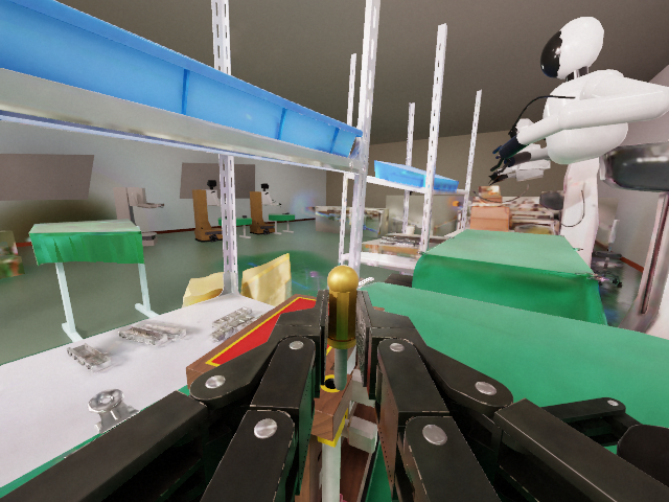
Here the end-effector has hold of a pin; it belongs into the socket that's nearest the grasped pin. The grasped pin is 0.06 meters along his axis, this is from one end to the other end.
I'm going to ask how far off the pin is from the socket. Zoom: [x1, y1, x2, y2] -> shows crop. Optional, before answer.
[290, 320, 410, 440]
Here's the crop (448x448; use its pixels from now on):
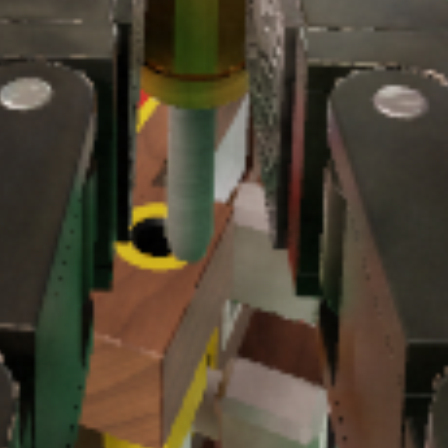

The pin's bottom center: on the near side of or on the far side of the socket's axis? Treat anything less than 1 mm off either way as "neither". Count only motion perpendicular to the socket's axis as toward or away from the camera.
Near side

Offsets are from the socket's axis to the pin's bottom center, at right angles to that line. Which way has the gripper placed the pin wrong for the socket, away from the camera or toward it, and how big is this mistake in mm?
Toward the camera, 9.0 mm.
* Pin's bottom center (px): (188, 253)
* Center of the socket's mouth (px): (158, 235)
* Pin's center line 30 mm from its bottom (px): (194, 35)
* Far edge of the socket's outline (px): (159, 217)
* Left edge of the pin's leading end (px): (169, 253)
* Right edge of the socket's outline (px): (185, 236)
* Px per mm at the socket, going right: 7.2
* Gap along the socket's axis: 4.6 mm
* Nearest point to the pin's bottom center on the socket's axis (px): (159, 206)
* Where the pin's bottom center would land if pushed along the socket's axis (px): (187, 285)
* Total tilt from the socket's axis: 2°
